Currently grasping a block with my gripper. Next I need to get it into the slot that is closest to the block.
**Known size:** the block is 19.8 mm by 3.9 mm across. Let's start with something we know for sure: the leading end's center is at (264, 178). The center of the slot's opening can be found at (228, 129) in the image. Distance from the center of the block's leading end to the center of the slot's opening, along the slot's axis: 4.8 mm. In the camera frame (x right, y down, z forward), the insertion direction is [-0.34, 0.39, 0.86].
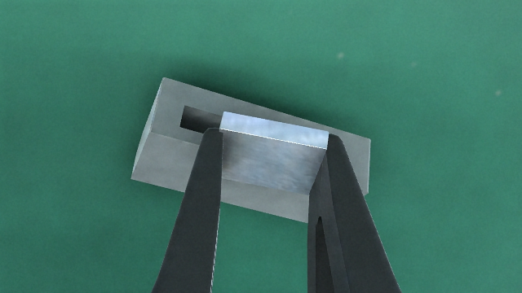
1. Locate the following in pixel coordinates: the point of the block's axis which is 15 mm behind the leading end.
(271, 143)
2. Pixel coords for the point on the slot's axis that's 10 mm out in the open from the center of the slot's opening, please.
(241, 109)
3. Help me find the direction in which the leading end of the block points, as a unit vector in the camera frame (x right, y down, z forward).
[-0.09, 0.50, 0.86]
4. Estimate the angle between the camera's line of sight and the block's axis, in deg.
27°
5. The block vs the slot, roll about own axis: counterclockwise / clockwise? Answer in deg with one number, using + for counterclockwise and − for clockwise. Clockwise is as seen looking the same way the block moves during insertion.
-3
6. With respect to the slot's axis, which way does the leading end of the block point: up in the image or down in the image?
Down
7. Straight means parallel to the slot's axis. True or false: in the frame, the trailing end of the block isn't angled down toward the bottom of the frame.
True
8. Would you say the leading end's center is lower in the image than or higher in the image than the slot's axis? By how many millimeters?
Lower, 12.8 mm
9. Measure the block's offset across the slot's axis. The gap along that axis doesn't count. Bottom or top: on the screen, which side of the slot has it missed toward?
bottom
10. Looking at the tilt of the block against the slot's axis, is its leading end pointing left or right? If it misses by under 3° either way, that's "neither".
Right
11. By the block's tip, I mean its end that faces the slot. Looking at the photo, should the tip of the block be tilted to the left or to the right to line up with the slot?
To the left.
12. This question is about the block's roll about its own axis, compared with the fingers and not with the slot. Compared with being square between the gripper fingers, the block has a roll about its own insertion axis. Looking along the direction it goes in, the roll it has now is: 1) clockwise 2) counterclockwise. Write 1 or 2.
1
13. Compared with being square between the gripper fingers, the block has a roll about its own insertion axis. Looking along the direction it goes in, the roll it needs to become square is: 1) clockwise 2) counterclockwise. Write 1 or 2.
2
